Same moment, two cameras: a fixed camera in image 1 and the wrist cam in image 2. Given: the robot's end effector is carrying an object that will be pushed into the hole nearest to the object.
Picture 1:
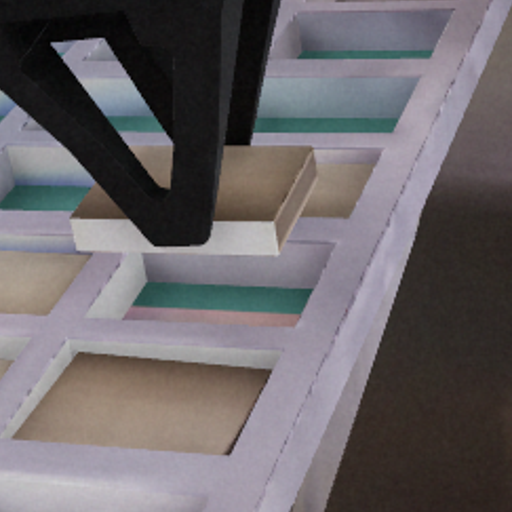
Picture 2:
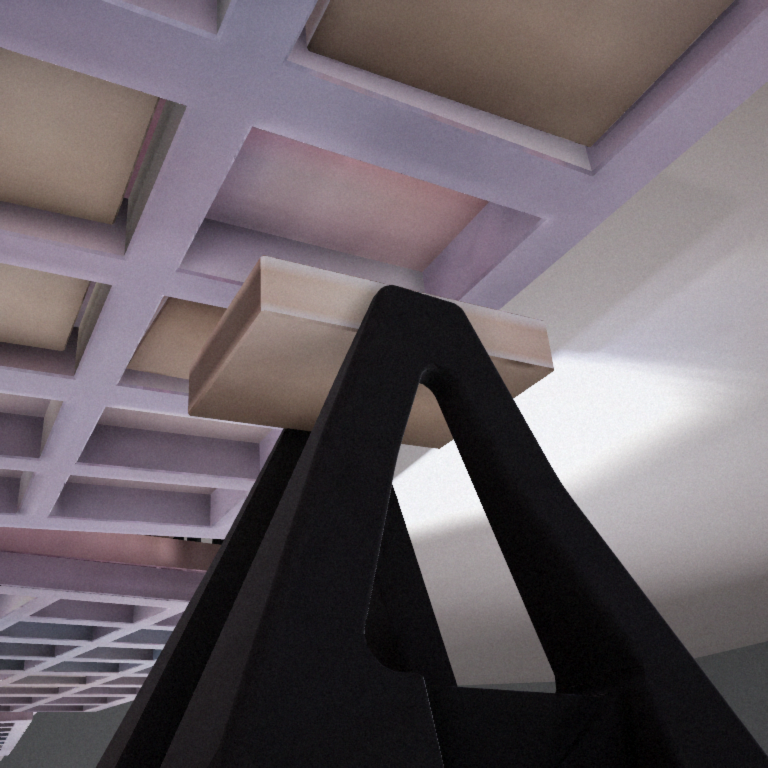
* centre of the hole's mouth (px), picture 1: (211,279)
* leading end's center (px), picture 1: (199,215)
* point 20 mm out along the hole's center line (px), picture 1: (199,211)
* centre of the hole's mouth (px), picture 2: (357,244)
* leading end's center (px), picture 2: (364,343)
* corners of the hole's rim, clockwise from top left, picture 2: (251,126), (544,217), (429,325), (176,270)
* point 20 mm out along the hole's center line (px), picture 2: (365,337)
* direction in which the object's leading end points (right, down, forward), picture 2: [-0.07, -0.90, 0.44]
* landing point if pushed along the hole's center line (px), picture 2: (356,251)
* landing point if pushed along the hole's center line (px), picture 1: (211,283)
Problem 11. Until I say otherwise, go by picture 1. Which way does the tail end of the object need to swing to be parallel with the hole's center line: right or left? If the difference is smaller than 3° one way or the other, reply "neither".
neither
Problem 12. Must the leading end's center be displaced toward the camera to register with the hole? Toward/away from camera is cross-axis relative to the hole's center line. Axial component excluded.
no
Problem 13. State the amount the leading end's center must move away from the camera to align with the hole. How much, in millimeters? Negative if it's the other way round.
2.1
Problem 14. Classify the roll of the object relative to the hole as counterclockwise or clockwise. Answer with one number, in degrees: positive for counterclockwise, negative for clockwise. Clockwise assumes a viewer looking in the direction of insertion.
1
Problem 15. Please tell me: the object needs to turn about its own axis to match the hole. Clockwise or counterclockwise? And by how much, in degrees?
1° clockwise
